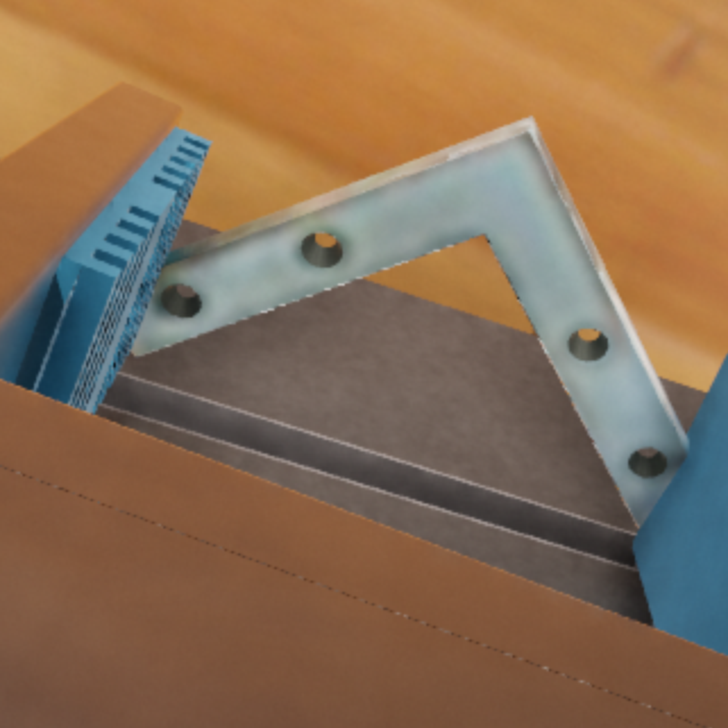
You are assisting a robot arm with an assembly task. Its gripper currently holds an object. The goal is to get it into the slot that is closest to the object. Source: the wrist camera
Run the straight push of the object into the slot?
Yes. It's lined up and straight, so slide it straight in.
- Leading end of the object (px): [394, 440]
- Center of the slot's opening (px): [383, 473]
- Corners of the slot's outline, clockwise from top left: [107, 370], [649, 540], [649, 572], [94, 401]
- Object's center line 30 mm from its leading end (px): [508, 174]
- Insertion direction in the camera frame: [-0.34, 0.73, 0.59]
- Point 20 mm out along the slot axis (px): [452, 313]
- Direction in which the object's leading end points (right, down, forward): [-0.35, 0.74, 0.57]
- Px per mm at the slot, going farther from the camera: 7.2
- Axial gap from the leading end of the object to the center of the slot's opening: 4.3 mm
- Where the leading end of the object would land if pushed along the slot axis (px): [380, 472]
